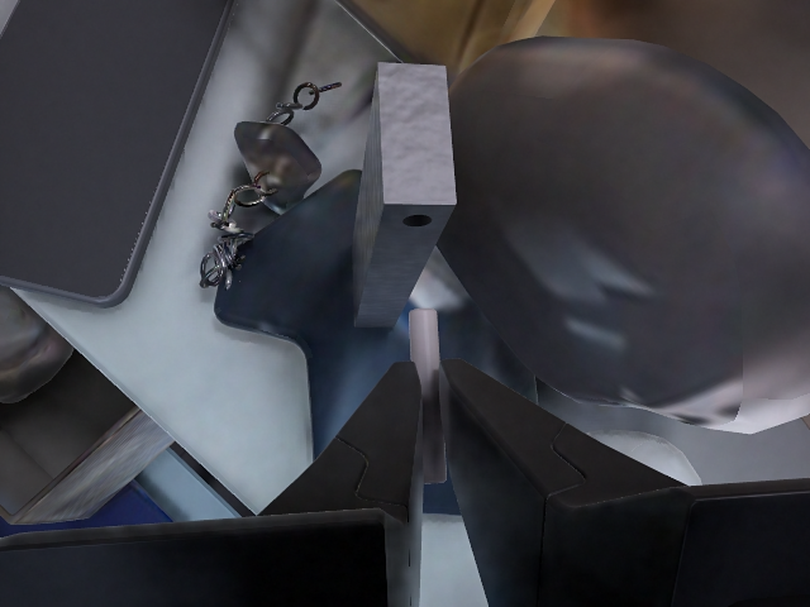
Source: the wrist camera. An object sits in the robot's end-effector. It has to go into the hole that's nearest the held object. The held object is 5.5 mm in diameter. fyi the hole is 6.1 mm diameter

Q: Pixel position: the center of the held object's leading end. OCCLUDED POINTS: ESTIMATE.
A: [422, 310]

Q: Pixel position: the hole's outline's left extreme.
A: [402, 221]

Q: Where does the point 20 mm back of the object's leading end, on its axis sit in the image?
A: [428, 412]

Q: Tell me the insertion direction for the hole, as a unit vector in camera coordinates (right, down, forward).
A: [-0.05, -0.96, 0.27]

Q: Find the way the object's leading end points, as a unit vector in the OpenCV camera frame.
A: [-0.05, -0.98, 0.20]

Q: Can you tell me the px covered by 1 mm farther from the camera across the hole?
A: 1.9

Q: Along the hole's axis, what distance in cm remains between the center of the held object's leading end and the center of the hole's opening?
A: 1.99 cm

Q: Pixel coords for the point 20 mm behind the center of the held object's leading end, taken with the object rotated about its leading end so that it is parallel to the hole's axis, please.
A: [428, 412]

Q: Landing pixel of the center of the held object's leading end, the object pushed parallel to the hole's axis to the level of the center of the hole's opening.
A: [417, 217]

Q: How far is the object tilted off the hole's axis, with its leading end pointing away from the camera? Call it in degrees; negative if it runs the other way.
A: -4

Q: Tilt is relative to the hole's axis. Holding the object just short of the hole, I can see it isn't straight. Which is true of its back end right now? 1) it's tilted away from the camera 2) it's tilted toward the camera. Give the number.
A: 1

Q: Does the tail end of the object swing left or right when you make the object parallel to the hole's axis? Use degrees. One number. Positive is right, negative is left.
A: 0

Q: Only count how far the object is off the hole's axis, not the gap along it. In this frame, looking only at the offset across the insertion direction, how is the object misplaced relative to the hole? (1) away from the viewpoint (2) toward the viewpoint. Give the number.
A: 2

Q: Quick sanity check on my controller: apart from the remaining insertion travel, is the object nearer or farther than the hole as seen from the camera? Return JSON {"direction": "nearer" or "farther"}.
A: {"direction": "nearer"}

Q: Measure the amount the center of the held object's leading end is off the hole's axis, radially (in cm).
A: 0.17
